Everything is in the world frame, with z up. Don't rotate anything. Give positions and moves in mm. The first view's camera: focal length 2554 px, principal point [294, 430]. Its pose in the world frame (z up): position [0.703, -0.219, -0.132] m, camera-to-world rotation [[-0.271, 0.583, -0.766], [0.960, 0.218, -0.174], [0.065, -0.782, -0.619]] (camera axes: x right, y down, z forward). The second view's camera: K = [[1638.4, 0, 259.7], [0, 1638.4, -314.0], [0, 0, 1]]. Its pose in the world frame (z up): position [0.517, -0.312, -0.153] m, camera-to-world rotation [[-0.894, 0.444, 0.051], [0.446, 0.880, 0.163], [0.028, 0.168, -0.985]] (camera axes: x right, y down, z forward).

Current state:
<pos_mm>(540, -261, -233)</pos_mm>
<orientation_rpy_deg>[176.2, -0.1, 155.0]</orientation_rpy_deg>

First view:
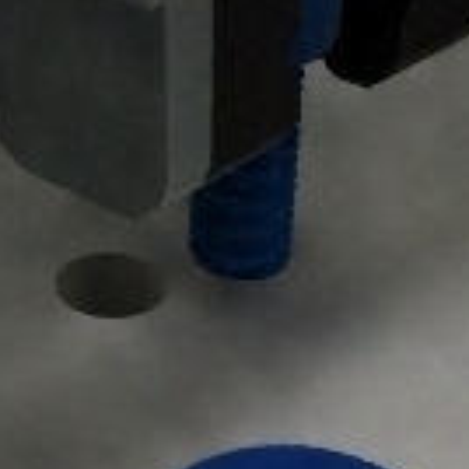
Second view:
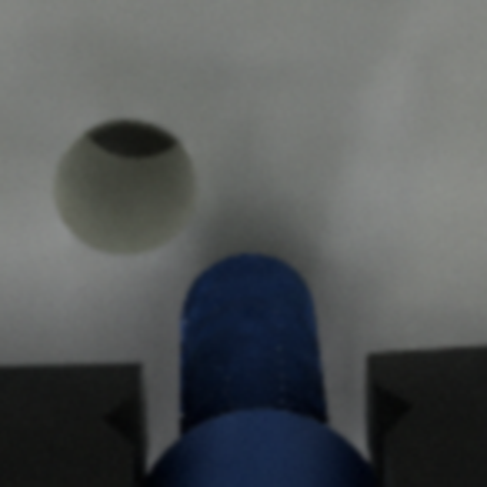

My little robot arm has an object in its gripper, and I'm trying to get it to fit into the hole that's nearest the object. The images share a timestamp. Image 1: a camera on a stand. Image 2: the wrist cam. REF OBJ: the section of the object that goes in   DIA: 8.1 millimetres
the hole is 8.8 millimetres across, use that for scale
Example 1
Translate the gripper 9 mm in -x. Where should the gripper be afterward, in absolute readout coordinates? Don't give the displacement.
(531, -261, -233)

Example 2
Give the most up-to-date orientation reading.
[176.2, -0.1, 155.0]
